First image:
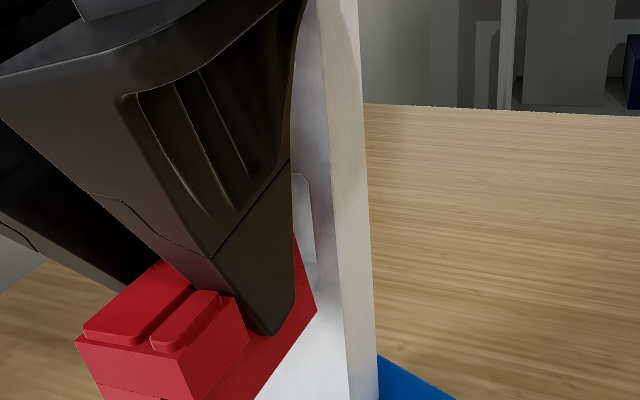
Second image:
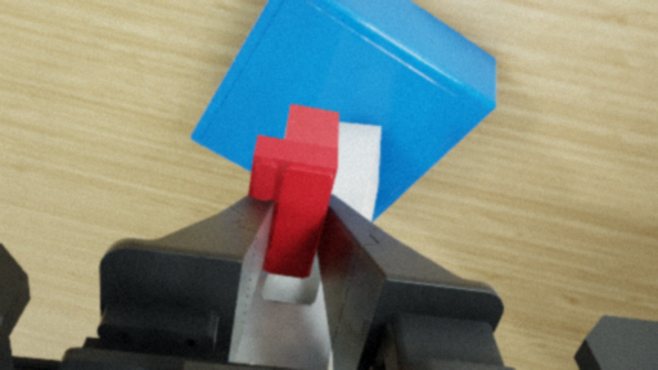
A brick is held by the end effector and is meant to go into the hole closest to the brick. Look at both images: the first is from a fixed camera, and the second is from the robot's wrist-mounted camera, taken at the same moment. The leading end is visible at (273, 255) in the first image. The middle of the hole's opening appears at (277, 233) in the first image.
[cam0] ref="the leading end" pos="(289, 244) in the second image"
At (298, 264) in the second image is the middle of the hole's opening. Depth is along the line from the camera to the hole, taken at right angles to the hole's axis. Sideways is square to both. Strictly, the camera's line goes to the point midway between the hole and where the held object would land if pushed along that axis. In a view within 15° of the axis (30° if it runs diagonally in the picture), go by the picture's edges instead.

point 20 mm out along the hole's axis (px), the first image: (248, 279)
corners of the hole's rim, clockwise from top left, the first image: (231, 170), (307, 173), (319, 291), (250, 285)
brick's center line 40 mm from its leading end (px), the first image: (163, 375)
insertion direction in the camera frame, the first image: [0.25, -0.47, 0.85]
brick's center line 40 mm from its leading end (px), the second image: (308, 156)
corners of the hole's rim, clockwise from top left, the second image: (284, 228), (332, 234), (314, 306), (259, 298)
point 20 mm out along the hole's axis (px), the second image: (295, 225)
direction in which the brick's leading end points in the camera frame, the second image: [-0.19, 0.74, 0.64]
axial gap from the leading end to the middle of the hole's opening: 10.5 mm
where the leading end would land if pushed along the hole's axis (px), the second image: (290, 264)
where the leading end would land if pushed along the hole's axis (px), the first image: (286, 232)
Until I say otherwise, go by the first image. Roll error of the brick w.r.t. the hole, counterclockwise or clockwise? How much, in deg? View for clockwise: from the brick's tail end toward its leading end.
counterclockwise, 9 degrees
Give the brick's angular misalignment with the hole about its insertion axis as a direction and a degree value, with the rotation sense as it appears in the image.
anticlockwise 9 deg
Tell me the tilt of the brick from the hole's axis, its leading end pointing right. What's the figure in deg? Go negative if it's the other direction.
9
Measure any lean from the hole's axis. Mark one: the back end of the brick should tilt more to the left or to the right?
right
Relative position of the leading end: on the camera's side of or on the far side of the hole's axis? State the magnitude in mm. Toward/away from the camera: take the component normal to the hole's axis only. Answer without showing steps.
camera's side, 1.8 mm
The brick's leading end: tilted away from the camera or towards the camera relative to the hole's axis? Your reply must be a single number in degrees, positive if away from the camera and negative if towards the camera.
-8
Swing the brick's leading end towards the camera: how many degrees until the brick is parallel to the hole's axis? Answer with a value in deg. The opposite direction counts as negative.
-8
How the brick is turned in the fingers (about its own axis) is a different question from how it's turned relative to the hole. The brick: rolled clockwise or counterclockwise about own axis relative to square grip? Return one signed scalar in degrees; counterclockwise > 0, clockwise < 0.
-2
